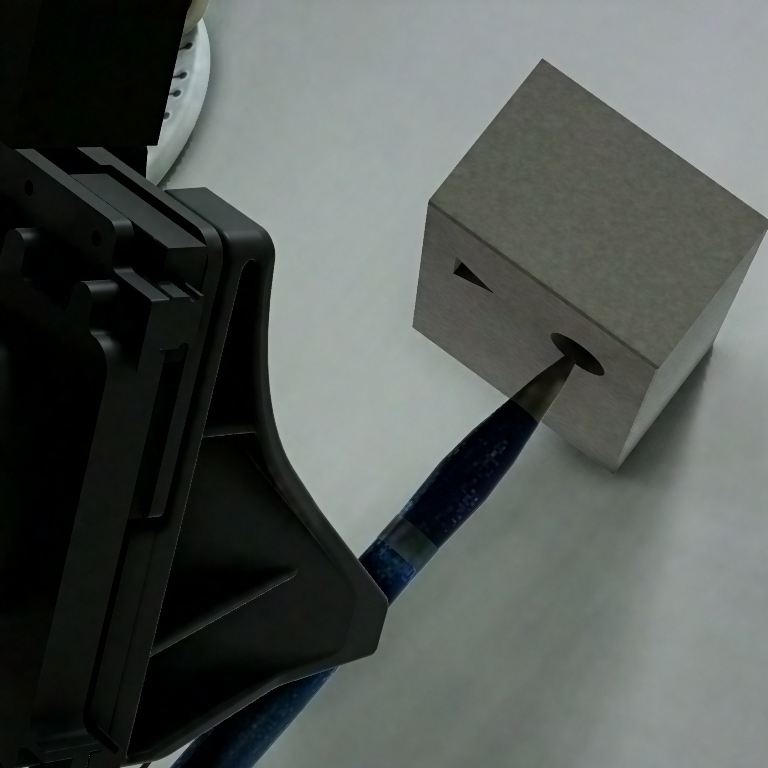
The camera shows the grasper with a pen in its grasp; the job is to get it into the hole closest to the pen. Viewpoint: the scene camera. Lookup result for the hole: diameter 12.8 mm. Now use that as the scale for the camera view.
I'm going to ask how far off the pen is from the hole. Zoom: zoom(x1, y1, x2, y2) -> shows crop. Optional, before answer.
zoom(460, 300, 670, 510)
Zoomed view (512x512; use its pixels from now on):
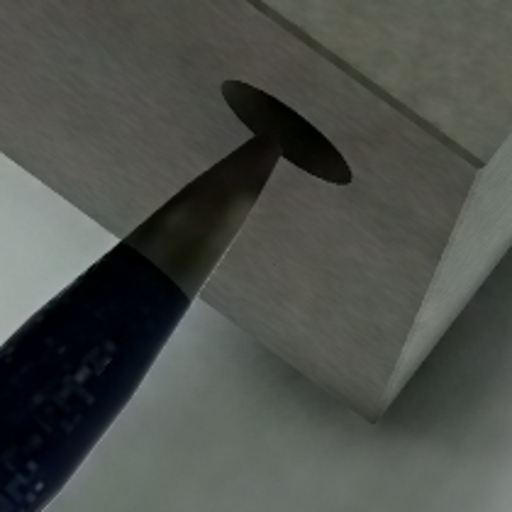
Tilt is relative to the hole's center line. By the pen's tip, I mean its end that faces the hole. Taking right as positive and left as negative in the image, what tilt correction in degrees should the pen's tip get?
-4°
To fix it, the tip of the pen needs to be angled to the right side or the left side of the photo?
It needs to be angled to the left side.
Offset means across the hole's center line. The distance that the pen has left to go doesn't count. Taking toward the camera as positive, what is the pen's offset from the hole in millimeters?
-4 mm
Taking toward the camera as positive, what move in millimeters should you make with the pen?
4 mm
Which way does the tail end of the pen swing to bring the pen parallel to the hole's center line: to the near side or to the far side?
near side
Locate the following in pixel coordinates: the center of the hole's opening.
(286, 132)
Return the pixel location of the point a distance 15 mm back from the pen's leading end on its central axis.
(148, 281)
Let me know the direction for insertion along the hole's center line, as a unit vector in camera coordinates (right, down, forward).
[0.60, -0.76, 0.23]
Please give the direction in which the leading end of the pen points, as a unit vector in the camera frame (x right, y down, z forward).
[0.66, -0.74, 0.12]
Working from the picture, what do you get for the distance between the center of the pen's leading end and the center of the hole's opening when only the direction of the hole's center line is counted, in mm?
0
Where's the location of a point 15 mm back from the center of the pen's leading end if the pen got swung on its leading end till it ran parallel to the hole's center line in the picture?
(159, 286)
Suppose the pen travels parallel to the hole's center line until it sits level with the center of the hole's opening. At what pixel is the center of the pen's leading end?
(273, 139)
